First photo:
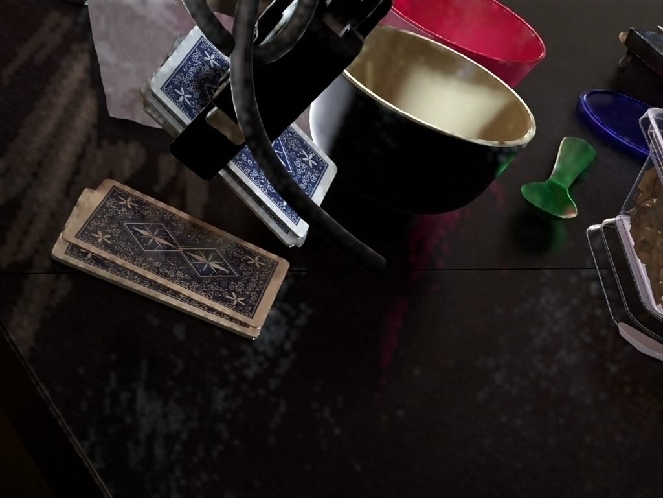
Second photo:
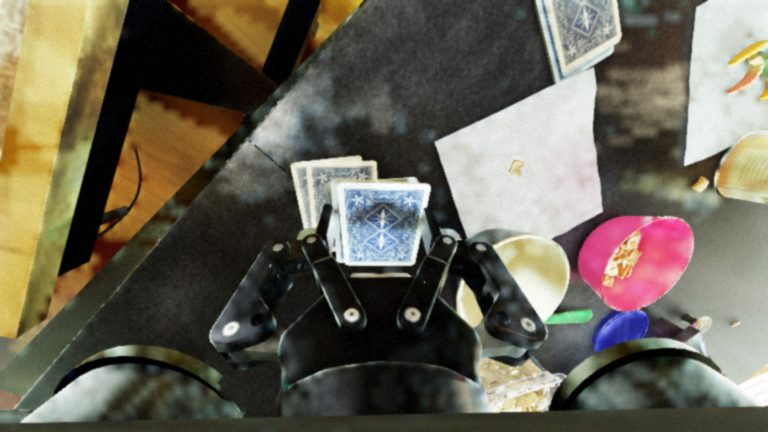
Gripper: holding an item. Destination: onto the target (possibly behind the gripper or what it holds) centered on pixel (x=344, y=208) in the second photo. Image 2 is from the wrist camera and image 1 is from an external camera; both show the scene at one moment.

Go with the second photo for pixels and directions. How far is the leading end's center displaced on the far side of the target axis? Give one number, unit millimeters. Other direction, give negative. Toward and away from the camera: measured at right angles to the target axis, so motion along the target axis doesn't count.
7.2
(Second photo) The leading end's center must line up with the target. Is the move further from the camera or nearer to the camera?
nearer
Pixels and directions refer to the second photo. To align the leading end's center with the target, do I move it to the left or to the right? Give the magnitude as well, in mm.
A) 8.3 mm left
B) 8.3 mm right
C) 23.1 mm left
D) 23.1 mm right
C
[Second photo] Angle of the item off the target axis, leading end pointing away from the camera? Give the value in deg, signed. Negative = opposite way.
-21
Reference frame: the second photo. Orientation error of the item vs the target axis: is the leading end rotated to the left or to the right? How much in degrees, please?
12° right
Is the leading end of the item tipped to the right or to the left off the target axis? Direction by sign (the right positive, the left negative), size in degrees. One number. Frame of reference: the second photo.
12
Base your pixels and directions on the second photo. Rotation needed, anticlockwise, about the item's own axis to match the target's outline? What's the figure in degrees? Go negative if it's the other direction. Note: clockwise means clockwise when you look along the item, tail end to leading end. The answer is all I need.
-1
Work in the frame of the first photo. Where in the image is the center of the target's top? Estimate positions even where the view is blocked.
[180, 249]
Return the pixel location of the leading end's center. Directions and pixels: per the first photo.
[237, 139]
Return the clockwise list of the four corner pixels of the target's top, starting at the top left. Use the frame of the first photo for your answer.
[106, 175], [292, 261], [261, 329], [58, 236]
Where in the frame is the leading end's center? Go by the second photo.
[376, 226]
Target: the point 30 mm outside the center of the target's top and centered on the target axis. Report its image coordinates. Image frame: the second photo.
[345, 218]
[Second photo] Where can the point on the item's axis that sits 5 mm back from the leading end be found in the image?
[376, 230]
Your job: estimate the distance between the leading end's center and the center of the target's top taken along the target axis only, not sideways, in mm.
46.2
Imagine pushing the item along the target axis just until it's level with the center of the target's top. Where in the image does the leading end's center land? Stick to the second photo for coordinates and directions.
[369, 209]
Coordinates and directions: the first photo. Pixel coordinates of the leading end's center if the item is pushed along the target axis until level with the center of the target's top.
[199, 228]
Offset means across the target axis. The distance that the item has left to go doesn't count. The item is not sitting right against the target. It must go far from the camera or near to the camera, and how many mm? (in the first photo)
Near to the camera, by 23.8 mm.
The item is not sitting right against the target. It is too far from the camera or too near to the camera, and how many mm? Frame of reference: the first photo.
Too far from the camera, by 23.8 mm.
